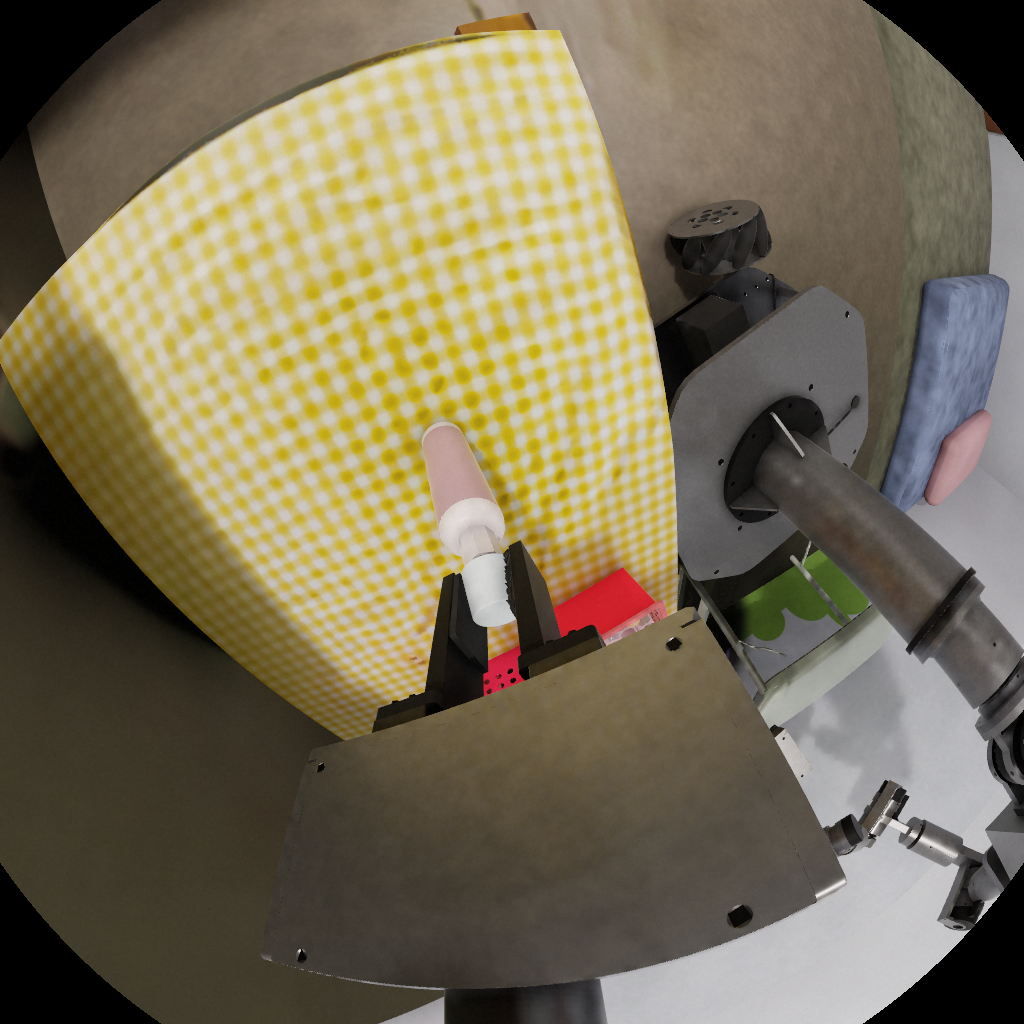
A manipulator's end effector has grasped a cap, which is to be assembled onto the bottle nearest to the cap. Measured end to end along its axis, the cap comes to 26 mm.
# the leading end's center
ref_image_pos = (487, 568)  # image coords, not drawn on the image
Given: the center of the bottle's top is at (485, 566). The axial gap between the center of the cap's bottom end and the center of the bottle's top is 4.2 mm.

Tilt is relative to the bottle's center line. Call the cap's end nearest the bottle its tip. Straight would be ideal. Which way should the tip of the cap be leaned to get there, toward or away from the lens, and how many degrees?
Away from the lens, 13°
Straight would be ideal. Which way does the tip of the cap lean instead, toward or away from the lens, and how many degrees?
Toward the lens, 13°
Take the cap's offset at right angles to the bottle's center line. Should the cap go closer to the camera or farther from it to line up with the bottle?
Farther
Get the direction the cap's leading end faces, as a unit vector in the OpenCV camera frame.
[-0.27, -0.74, 0.62]
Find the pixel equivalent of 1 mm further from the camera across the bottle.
1.4
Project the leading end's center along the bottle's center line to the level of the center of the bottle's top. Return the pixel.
(485, 563)
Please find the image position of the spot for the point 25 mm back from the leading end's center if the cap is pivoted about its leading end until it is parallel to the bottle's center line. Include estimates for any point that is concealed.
(499, 605)
